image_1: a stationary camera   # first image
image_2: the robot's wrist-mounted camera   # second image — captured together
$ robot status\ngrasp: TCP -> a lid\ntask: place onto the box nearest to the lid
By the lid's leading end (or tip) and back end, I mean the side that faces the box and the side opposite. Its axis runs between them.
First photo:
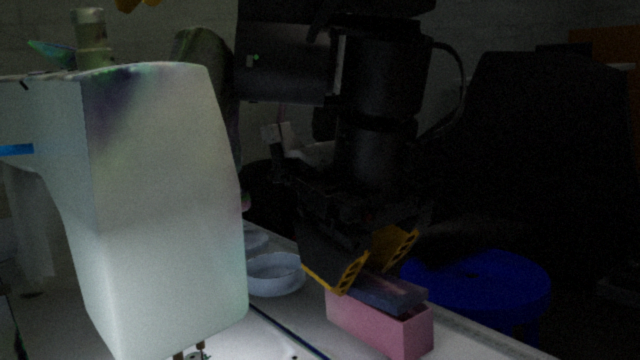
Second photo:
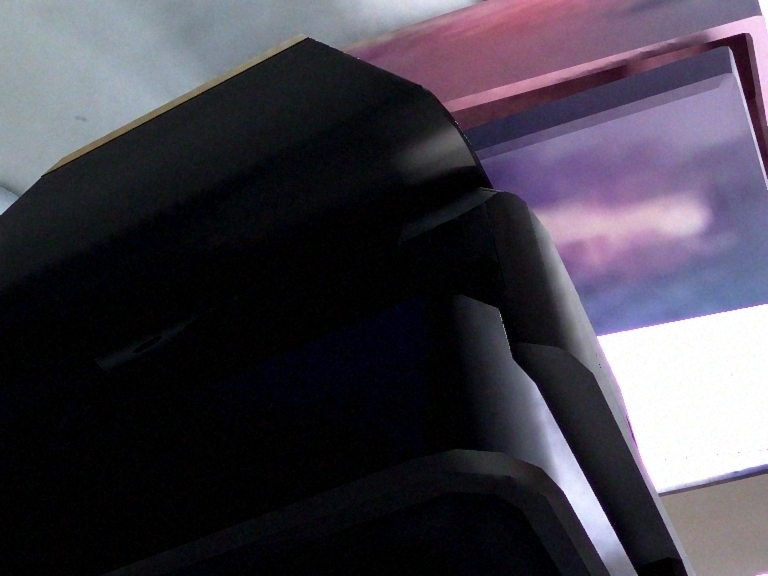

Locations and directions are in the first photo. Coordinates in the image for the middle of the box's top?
(374, 294)
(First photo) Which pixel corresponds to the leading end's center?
(366, 287)
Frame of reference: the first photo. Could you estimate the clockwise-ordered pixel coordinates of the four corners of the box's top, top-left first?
(323, 282), (352, 270), (434, 308), (402, 324)
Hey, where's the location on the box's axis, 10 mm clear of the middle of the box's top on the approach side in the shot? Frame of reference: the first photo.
(374, 283)
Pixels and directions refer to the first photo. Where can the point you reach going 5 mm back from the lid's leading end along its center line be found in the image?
(365, 282)
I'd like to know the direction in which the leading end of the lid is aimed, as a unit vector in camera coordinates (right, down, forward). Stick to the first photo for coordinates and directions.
[0.08, 0.97, 0.24]
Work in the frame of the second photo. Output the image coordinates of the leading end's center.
(435, 249)
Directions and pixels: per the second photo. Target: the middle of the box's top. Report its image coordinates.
(459, 198)
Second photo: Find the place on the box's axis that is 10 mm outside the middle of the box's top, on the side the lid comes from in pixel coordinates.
(449, 236)
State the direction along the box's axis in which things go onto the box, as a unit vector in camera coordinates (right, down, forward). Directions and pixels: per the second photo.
[0.21, -0.65, 0.73]
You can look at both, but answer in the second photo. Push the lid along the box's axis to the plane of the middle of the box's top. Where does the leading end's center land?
(440, 227)
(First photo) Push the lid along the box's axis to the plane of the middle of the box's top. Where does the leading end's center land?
(366, 294)
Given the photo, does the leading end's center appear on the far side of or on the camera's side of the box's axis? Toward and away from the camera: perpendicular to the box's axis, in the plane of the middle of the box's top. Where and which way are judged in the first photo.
far side
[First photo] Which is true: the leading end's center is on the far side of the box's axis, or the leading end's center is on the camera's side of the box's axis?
far side
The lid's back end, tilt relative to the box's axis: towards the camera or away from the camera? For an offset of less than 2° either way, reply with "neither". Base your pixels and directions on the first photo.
neither
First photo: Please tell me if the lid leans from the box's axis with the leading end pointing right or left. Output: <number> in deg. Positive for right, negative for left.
1
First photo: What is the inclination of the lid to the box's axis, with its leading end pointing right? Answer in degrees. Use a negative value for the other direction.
1
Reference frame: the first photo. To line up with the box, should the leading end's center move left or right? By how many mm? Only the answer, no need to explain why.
right, 7 mm
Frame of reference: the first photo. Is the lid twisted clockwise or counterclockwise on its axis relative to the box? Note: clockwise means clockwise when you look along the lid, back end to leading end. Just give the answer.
counterclockwise
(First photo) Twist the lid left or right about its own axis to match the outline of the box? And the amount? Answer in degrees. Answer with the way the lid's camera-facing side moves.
left, 4°
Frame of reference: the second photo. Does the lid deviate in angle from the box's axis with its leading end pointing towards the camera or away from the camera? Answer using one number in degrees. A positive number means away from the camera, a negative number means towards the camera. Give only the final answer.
0
